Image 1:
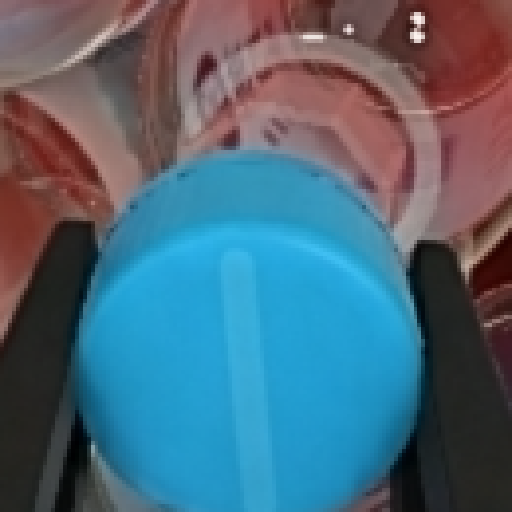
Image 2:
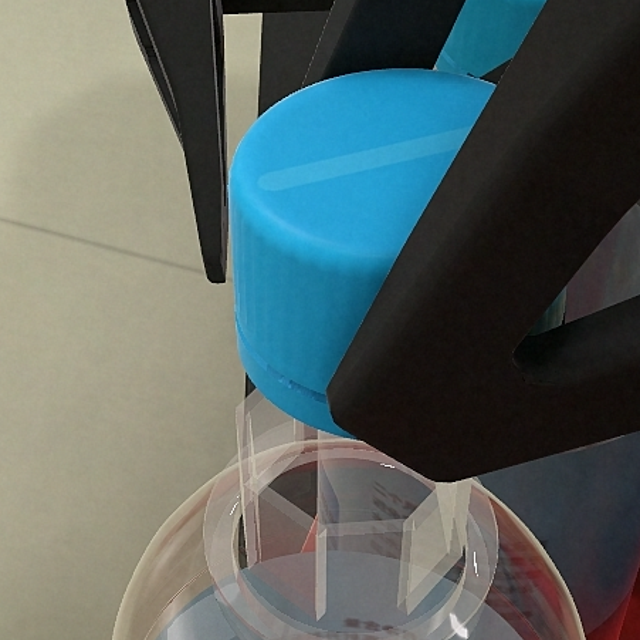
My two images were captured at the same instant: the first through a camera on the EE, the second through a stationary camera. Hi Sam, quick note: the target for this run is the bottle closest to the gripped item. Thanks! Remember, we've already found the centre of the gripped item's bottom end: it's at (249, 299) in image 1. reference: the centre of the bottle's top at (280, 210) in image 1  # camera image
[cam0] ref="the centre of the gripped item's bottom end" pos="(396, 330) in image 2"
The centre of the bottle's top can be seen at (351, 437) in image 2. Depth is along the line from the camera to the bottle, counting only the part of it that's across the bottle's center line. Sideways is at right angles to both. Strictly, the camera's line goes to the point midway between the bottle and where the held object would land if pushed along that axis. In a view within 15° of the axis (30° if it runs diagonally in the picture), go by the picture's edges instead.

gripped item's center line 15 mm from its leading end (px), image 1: (248, 362)
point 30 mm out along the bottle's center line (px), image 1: (220, 309)
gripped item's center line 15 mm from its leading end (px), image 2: (396, 203)
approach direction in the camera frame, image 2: [0.15, 0.62, 0.77]
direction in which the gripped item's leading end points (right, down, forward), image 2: [0.15, 0.76, 0.63]
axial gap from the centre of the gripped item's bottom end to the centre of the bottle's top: 17 mm
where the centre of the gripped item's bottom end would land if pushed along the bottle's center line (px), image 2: (390, 430)
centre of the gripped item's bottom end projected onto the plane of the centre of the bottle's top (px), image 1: (279, 245)
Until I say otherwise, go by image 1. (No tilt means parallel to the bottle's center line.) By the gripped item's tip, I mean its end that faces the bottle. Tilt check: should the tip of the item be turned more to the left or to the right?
right
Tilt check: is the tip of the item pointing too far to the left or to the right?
left
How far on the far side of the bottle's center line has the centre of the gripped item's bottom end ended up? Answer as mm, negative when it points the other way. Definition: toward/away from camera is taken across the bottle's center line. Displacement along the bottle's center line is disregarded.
4
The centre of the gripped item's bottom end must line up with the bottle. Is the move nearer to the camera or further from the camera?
nearer
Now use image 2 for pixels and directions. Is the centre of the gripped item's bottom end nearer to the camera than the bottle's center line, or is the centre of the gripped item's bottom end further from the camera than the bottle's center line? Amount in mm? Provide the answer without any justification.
1 mm further
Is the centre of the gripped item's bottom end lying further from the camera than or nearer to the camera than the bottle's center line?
further
